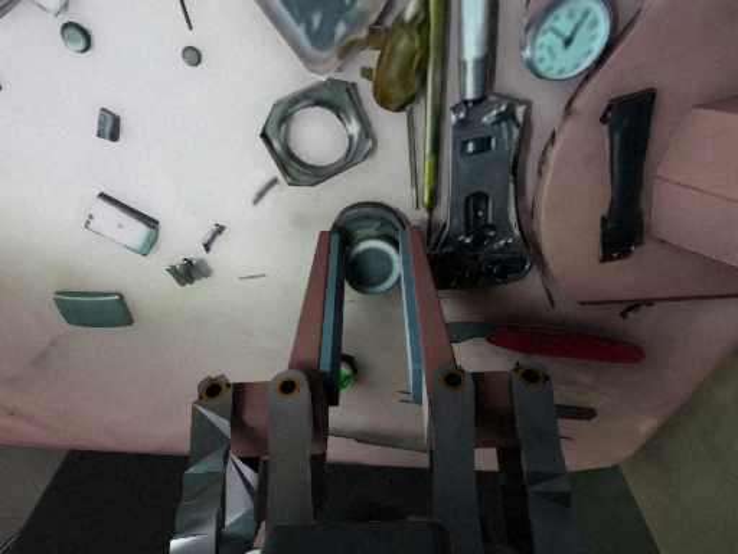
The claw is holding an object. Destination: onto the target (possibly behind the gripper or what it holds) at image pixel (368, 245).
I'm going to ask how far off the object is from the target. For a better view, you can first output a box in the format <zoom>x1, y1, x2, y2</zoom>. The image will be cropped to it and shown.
<zoom>320, 130, 480, 290</zoom>
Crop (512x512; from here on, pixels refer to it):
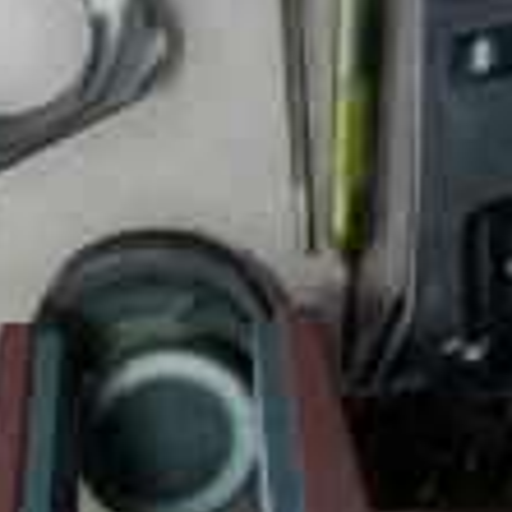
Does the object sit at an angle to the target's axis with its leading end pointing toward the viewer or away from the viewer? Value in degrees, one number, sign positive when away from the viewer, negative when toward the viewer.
22
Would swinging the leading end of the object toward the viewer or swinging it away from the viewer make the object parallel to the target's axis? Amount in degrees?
toward, 22°
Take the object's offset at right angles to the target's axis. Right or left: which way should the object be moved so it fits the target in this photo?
left
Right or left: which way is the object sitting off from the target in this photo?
right
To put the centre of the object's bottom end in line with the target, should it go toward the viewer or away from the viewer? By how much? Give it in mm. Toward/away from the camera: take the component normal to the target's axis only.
toward, 4.8 mm
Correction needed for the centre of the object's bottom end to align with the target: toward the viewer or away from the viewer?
toward
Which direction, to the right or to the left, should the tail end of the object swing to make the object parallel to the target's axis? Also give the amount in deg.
right, 1°
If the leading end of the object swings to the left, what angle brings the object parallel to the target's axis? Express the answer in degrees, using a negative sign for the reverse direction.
1
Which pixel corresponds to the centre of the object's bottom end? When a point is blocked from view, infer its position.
(168, 432)
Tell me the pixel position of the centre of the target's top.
(155, 369)
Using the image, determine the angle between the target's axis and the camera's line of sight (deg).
34°
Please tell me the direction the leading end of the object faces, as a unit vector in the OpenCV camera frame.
[0.02, -0.29, 0.96]
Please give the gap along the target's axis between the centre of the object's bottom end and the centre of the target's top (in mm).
6.7 mm
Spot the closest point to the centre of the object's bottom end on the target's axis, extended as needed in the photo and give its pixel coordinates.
(154, 400)
